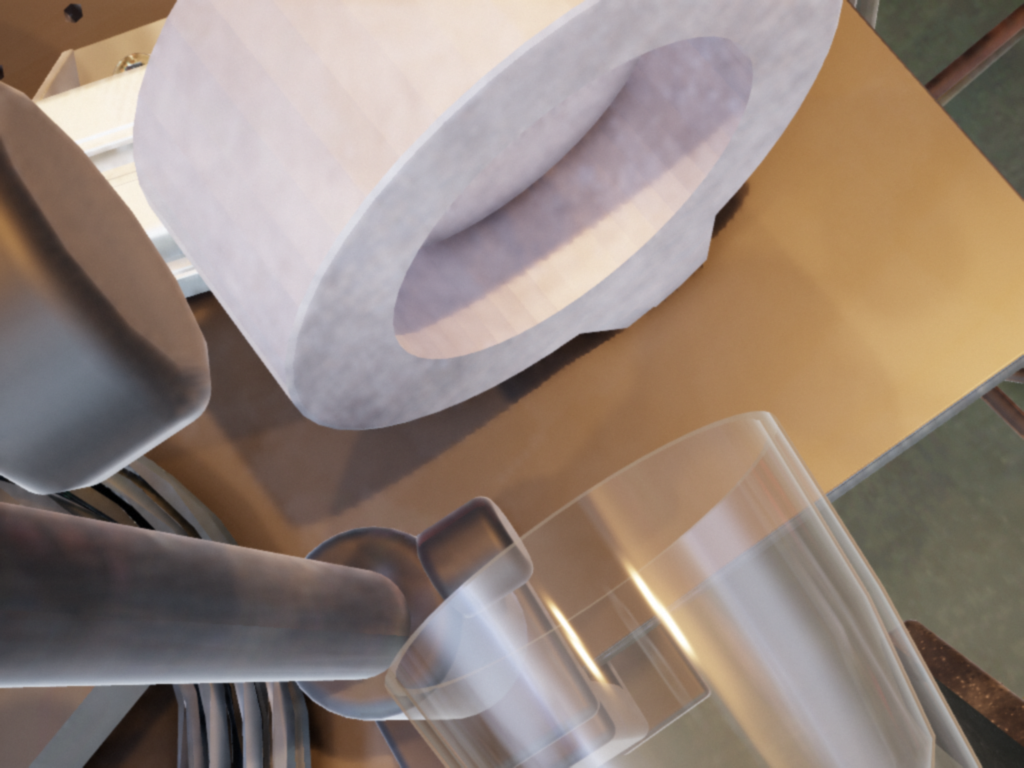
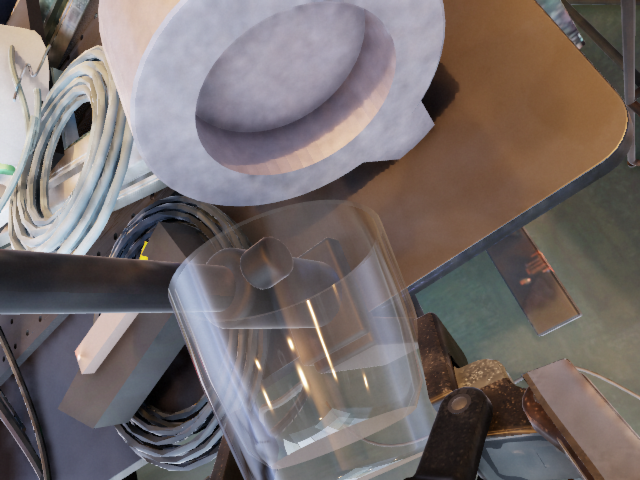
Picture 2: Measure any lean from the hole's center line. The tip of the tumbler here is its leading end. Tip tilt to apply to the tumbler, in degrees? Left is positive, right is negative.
+3°

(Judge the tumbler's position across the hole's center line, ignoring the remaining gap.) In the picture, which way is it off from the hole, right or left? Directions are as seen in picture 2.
left

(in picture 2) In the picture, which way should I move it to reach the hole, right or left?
right

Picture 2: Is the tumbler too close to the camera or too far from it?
Too far

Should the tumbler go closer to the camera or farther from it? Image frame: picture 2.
Closer
